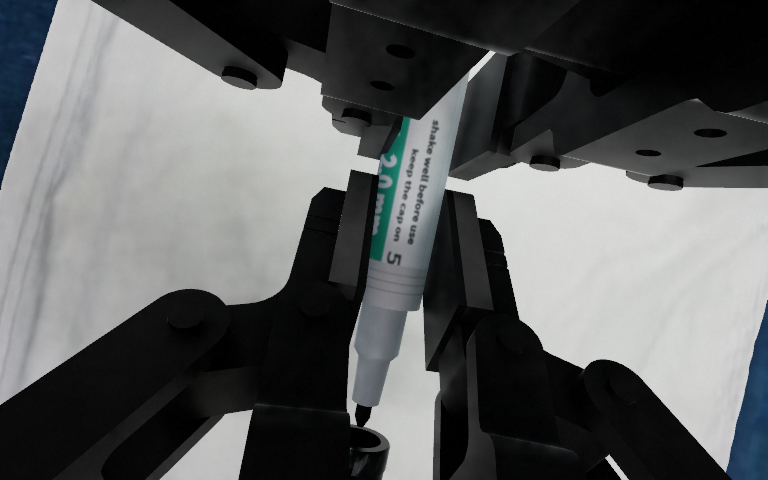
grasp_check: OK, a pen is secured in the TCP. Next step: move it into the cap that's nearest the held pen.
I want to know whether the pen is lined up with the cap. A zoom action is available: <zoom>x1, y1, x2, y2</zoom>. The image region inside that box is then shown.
<zoom>280, 310, 440, 470</zoom>
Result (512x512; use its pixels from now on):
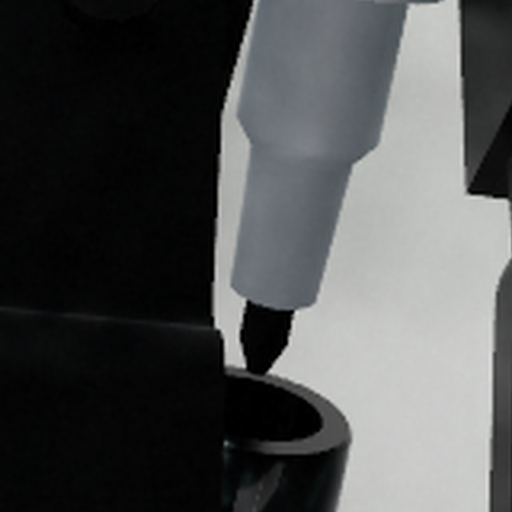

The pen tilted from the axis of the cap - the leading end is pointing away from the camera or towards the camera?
away

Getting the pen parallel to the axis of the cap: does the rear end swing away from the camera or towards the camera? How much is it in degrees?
away, 6 deg

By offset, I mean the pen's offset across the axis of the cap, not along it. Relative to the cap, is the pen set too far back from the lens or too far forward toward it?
Too far back from the lens, 1.6 mm.

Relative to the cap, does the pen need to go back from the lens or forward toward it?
Forward toward the lens, 1.6 mm.
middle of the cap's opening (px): [247, 406]
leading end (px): [256, 372]
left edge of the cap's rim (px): [172, 389]
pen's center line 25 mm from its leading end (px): [321, 57]
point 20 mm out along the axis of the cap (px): [302, 146]
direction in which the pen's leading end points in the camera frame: [-0.20, 0.98, 0.07]
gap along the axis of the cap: 2.1 mm
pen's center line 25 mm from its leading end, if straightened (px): [324, 51]
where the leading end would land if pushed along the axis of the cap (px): [250, 399]
